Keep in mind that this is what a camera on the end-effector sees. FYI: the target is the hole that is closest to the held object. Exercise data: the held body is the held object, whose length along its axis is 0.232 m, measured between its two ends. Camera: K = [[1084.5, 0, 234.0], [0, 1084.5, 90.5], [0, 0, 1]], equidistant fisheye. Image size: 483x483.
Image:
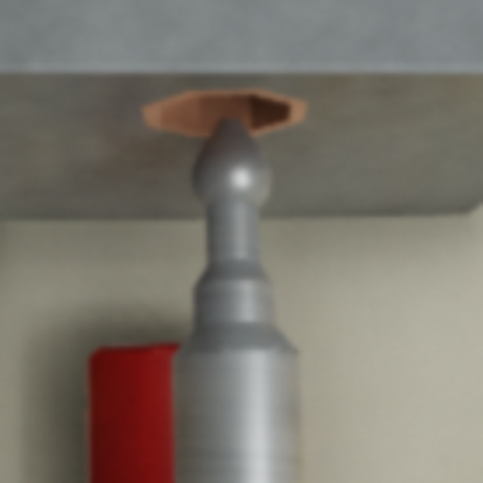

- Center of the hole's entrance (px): [224, 114]
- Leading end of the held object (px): [229, 120]
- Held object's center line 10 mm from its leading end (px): [233, 251]
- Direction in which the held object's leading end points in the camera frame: [-0.03, -0.93, 0.36]
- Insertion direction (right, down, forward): [-0.03, -0.95, 0.30]
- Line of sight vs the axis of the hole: 74 degrees

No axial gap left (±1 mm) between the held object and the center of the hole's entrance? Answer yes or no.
Yes
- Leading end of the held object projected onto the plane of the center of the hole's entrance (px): [229, 112]

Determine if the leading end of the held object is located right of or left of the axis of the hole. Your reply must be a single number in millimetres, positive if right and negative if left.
0.4
